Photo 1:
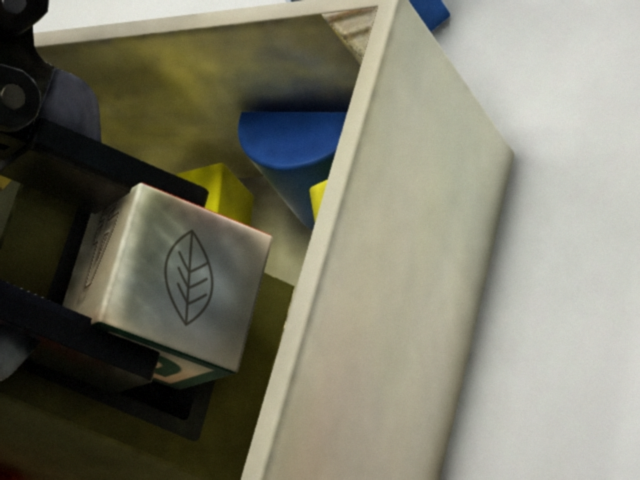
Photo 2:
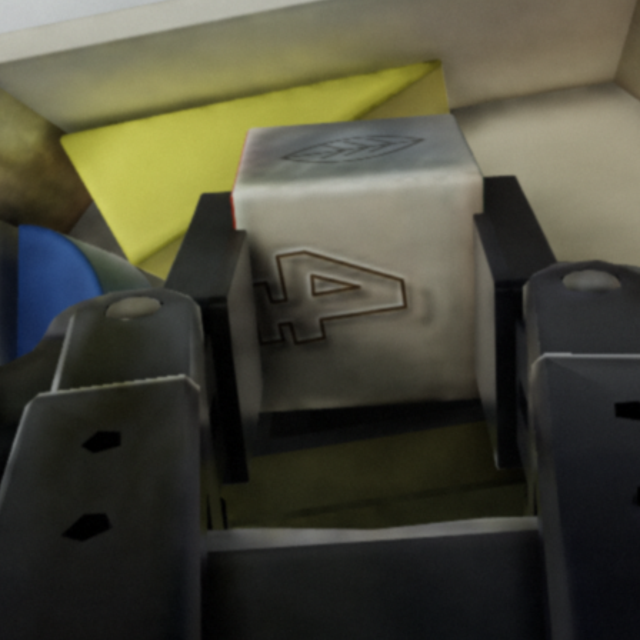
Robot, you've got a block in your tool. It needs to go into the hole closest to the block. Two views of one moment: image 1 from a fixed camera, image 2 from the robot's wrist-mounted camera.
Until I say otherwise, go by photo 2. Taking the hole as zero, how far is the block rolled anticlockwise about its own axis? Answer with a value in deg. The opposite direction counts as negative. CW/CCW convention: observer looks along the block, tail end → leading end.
4

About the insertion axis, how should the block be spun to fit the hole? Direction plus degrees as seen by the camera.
CW 4°

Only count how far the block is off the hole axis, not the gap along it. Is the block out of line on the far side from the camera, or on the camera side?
On the camera side, 2 mm.

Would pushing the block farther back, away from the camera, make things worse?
No

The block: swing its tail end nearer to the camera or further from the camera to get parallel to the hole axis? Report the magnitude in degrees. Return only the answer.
1° nearer

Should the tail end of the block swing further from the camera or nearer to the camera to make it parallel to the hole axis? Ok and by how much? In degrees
1° nearer

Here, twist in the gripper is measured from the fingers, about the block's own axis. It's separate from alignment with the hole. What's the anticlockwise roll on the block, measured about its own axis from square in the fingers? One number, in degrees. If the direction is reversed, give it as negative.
1

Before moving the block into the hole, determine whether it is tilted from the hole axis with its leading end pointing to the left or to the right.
left

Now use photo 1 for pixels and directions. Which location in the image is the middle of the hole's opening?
[137, 322]

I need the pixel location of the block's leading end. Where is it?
[134, 301]

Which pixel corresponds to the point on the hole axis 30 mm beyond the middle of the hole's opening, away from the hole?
[197, 277]

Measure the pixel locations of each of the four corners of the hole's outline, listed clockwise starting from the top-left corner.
[88, 224], [225, 286], [187, 421], [43, 361]

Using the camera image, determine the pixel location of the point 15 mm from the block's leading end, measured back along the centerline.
[162, 289]

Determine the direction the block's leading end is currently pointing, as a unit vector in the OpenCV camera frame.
[-0.46, 0.19, 0.87]

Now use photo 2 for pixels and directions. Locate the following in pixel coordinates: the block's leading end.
[365, 355]

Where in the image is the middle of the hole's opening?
[390, 357]

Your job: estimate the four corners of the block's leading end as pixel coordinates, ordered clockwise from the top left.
[264, 317], [458, 304], [487, 401], [253, 416]

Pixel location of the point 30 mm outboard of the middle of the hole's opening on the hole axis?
[344, 159]

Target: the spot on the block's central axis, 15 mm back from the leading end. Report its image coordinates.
[358, 254]

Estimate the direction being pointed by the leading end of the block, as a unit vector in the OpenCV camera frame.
[0.07, 0.93, 0.37]

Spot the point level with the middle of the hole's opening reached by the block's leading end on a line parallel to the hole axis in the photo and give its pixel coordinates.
[368, 370]

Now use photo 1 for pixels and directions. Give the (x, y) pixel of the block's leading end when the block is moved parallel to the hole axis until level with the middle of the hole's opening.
[130, 305]

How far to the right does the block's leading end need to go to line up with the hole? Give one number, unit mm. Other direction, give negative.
2
